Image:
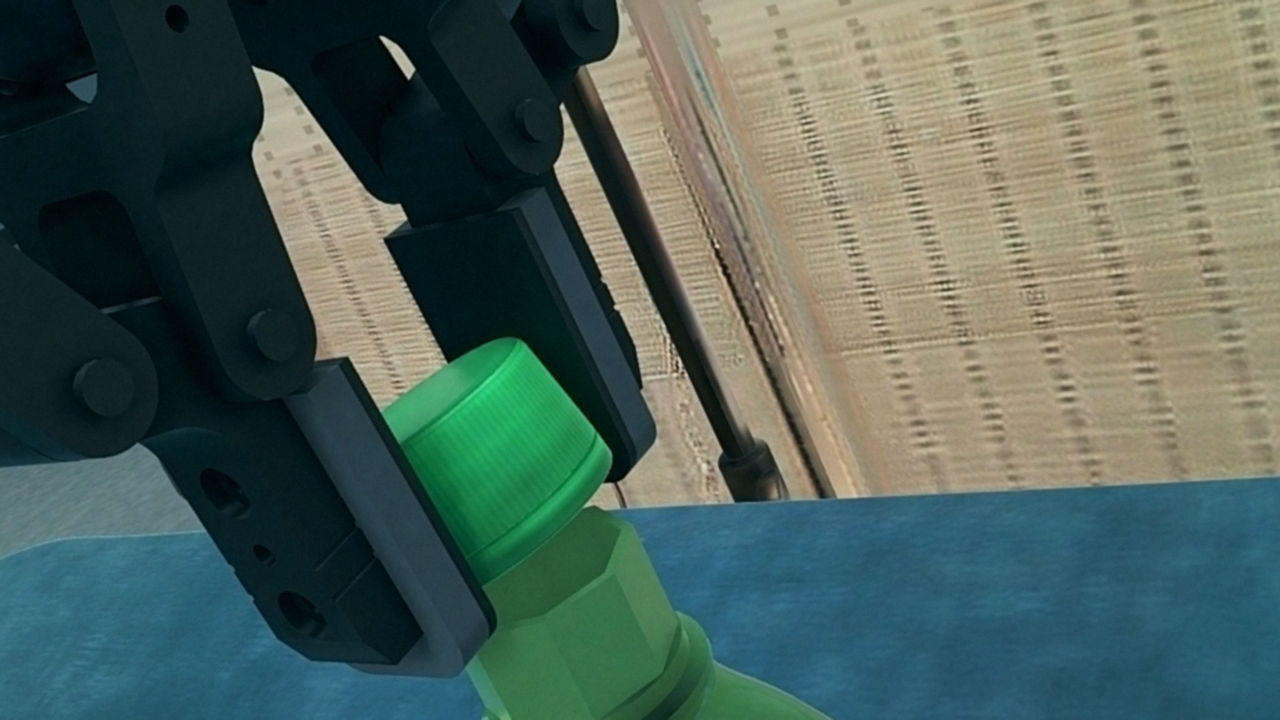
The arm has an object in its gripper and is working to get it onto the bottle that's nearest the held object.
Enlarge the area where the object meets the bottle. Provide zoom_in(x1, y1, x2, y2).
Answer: zoom_in(300, 260, 760, 720)
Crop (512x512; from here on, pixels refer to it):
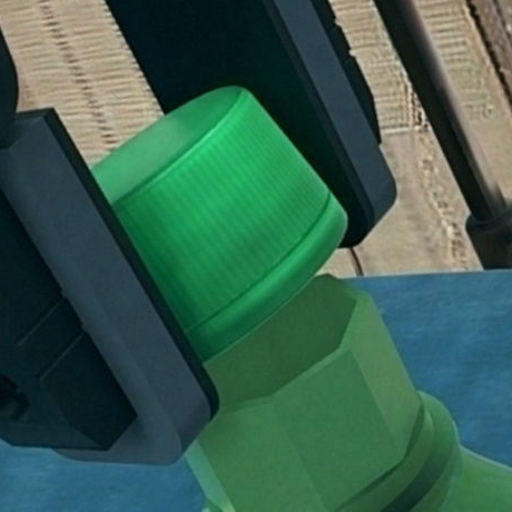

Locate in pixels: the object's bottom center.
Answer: [231, 299]

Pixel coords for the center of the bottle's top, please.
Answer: [260, 343]

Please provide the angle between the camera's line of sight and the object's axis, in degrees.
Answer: 75

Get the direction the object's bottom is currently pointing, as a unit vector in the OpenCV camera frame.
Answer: [0.56, 0.80, 0.22]

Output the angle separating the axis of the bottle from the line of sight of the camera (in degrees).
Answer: 63

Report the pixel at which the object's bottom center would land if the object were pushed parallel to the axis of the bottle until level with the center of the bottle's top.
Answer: [247, 331]

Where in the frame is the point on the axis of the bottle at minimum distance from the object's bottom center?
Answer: [244, 311]

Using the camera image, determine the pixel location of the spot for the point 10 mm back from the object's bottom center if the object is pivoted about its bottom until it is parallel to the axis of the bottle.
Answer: [192, 222]

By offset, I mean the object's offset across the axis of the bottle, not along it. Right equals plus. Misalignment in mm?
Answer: -1 mm

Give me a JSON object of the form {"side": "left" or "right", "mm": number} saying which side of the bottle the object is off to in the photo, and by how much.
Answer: {"side": "left", "mm": 1}

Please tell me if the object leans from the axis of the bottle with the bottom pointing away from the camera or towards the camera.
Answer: Towards

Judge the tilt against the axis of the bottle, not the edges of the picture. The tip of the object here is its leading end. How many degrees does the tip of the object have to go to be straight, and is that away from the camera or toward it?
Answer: 10°, away from the camera

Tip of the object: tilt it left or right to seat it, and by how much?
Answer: Left by 10°

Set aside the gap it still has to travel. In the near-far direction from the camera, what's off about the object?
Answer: It's too far from the camera.

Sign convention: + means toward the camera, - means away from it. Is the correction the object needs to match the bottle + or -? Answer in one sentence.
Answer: The correction is +.
